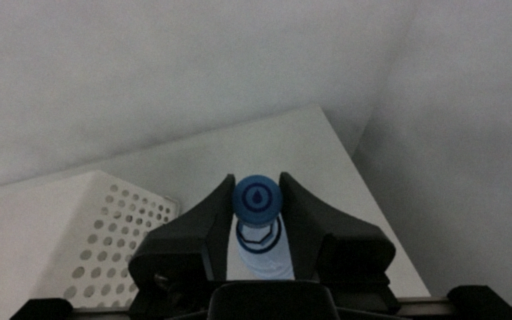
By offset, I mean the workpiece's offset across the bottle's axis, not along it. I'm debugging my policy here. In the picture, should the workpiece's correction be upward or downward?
Downward
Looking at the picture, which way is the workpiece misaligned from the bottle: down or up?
Up
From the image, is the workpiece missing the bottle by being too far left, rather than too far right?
No
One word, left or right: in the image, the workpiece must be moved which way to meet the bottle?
left
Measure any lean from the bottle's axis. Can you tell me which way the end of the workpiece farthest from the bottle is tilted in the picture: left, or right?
Right
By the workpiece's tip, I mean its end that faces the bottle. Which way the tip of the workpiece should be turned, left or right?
It should be turned to the right.
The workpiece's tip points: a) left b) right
a
